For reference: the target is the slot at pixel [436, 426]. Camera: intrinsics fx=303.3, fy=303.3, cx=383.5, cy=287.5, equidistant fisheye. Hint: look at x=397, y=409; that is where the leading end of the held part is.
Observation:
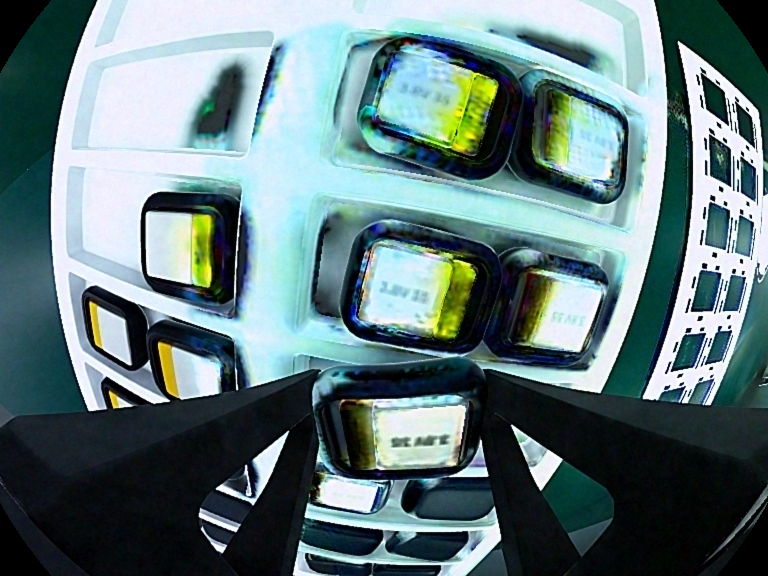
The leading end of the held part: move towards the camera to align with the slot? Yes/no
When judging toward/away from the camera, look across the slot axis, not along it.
no
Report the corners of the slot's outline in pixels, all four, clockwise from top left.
x=288, y=351, x=581, y=383, x=538, y=465, x=291, y=446
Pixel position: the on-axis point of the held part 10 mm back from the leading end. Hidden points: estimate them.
x=397, y=431
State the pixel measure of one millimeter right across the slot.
2.5
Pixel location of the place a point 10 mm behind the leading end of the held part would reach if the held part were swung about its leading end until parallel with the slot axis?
x=397, y=431
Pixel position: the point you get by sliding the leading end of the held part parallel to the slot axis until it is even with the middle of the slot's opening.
x=397, y=379
